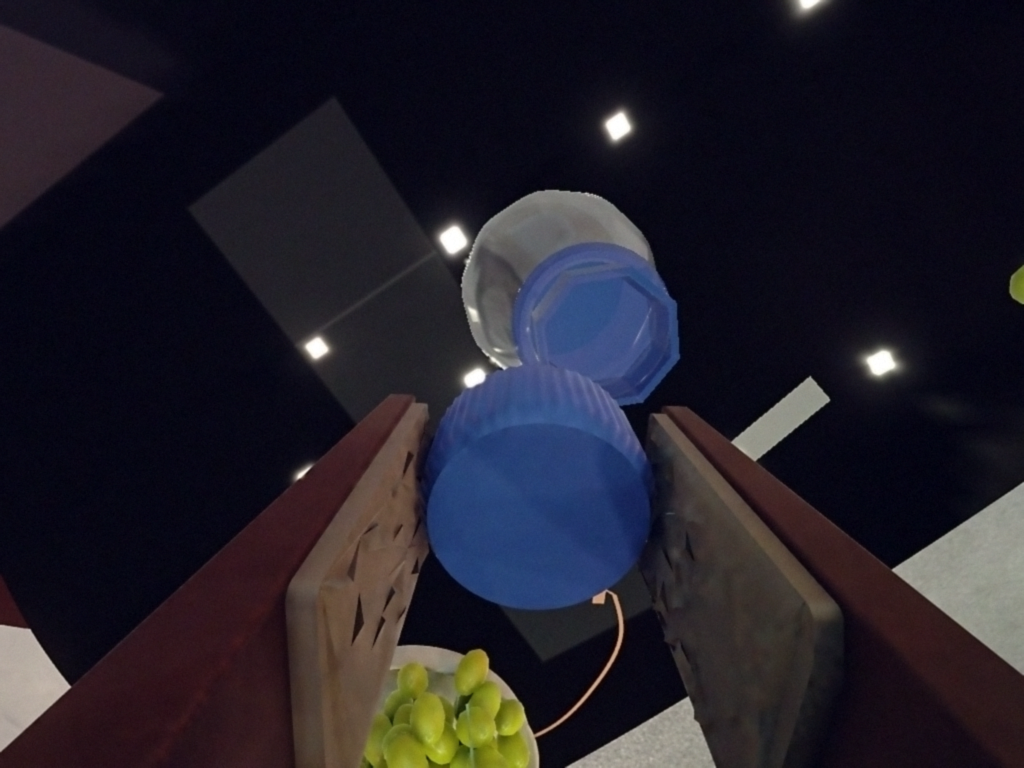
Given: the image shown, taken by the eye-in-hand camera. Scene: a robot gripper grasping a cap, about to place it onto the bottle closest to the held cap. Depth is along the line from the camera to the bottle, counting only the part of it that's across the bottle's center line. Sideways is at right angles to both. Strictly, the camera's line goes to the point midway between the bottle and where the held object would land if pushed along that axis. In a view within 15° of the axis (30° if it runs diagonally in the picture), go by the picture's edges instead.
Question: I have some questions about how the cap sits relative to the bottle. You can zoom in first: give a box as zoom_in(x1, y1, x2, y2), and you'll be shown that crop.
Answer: zoom_in(340, 200, 830, 690)
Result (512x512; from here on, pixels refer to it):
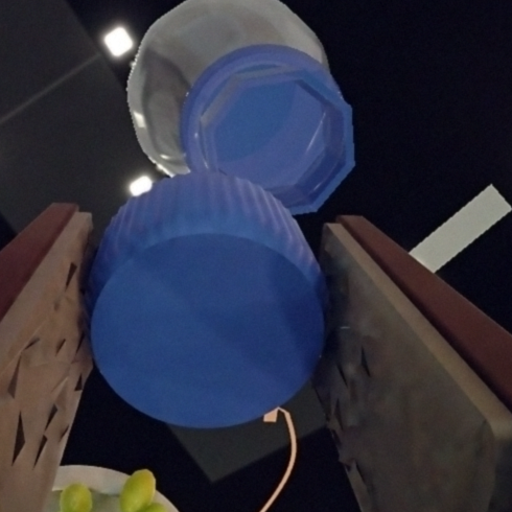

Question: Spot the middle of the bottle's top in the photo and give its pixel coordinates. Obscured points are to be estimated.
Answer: (280, 148)

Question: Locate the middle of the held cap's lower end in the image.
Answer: (202, 269)

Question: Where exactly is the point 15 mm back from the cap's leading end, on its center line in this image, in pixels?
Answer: (206, 333)

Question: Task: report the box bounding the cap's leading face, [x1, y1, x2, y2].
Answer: [98, 171, 306, 354]

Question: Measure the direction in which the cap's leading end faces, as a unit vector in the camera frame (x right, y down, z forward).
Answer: [0.01, -0.35, 0.94]

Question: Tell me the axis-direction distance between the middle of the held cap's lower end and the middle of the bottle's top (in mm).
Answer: 12 mm

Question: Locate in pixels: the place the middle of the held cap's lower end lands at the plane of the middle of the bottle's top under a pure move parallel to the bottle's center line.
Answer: (198, 239)

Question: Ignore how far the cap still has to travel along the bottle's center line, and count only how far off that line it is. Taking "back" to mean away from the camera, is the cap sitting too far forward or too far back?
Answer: too far back

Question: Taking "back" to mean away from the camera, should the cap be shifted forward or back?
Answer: forward

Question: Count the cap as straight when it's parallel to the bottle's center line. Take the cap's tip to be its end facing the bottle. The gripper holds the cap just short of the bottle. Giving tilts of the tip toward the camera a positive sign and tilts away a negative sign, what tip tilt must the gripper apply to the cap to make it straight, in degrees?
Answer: -3.4°

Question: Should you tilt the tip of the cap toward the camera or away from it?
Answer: away

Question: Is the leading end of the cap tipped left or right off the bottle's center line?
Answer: Right

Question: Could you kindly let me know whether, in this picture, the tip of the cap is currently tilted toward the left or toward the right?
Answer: The tip is tilted toward the right.
